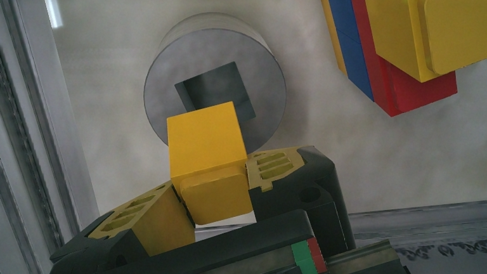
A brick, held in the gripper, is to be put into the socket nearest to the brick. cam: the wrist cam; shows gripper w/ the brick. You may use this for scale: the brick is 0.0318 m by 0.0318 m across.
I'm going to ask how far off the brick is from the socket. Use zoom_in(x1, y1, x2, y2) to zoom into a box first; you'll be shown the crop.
zoom_in(90, 40, 320, 270)
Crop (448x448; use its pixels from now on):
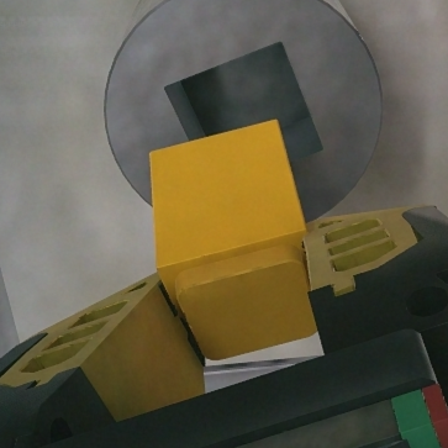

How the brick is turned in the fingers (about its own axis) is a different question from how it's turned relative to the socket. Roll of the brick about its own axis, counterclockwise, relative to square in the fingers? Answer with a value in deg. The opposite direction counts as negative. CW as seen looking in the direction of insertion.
-6.7

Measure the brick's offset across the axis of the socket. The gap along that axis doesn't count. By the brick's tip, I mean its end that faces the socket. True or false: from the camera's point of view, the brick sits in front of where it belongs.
False

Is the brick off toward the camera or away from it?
away

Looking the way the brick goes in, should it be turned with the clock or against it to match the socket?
Against it

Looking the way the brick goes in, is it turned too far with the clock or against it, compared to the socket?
With it
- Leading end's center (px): (229, 182)
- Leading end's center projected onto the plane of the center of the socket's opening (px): (228, 161)
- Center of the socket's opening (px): (245, 119)

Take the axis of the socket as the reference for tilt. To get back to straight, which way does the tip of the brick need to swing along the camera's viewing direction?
Away from the camera

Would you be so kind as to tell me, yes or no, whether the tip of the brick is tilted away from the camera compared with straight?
No
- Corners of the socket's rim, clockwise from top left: (163, 86), (281, 40), (324, 149), (213, 191)
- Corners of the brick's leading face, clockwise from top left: (149, 151), (277, 118), (300, 210), (185, 240)

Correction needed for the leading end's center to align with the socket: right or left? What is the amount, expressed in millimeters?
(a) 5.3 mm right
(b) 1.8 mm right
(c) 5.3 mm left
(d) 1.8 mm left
a

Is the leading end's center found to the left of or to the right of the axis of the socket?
Left
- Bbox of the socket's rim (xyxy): [163, 40, 324, 191]

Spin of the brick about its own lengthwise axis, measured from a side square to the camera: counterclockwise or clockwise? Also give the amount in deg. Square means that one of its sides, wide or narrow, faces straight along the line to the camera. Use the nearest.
6.5 deg counterclockwise
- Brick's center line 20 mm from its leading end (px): (238, 237)

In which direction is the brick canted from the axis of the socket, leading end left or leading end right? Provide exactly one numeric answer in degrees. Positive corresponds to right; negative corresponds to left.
-4.8

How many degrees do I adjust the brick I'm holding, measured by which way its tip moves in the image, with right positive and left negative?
4.8°
